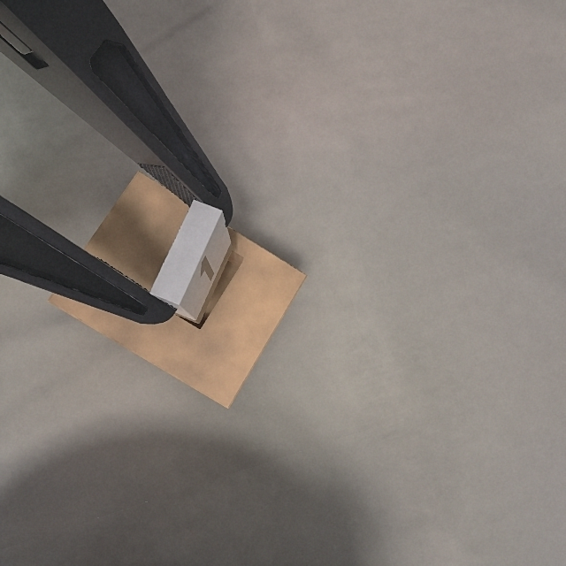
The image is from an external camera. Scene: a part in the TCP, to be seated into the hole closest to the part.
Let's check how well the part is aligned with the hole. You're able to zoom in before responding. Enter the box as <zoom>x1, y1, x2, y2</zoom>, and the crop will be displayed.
<zoom>130, 200, 290, 360</zoom>
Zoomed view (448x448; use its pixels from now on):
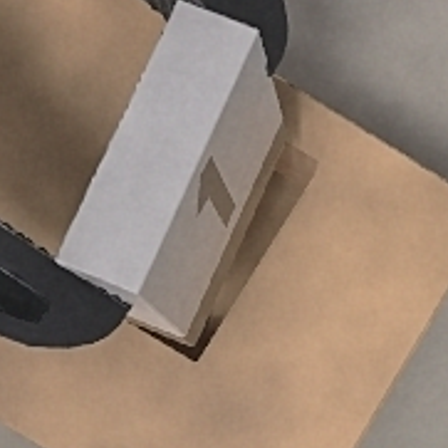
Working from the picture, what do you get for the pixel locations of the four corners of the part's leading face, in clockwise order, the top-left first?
(226, 115), (288, 140), (196, 348), (132, 322)
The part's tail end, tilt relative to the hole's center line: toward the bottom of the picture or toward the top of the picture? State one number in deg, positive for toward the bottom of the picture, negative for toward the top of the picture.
-5
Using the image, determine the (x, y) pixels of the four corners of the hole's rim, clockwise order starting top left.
(252, 120), (321, 163), (196, 363), (124, 320)
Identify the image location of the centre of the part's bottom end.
(211, 229)
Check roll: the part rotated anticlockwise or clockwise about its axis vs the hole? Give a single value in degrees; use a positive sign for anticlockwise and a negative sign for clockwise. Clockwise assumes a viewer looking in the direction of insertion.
+8
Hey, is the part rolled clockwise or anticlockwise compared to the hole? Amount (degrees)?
8° anticlockwise
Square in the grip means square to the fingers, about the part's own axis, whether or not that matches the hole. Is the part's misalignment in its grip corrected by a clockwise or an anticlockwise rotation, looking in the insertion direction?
Clockwise
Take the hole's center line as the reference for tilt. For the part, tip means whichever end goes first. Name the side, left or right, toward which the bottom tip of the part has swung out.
right
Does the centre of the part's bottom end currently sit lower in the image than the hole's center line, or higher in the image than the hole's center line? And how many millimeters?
0.4 mm higher
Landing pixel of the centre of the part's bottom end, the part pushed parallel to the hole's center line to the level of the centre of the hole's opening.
(211, 236)
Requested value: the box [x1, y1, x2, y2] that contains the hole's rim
[124, 120, 321, 363]
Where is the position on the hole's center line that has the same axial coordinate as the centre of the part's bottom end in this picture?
(225, 233)
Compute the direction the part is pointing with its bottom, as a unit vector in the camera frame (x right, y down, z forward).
[-0.02, 0.22, 0.98]
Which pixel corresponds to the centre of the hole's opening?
(224, 240)
